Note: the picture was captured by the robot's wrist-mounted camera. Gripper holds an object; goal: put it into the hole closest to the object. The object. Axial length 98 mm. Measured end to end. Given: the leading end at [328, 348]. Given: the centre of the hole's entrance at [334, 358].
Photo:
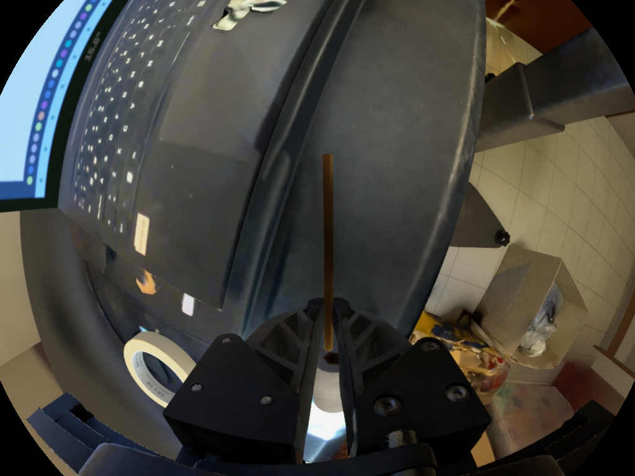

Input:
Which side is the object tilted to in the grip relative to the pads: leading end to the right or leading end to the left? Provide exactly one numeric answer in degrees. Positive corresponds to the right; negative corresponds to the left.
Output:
0
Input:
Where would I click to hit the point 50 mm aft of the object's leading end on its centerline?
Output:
[328, 260]
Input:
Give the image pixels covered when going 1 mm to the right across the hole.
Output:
1.8
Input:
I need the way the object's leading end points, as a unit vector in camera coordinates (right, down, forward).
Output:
[0.02, 0.98, 0.17]
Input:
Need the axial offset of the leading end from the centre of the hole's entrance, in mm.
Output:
8.1 mm
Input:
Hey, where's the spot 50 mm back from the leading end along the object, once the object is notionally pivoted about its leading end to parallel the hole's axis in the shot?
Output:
[328, 260]
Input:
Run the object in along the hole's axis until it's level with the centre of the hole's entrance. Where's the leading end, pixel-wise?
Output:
[328, 360]
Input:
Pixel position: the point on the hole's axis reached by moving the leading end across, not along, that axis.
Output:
[334, 347]
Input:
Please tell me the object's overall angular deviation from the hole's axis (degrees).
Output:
0 degrees
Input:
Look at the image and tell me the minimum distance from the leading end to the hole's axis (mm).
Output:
3.8 mm
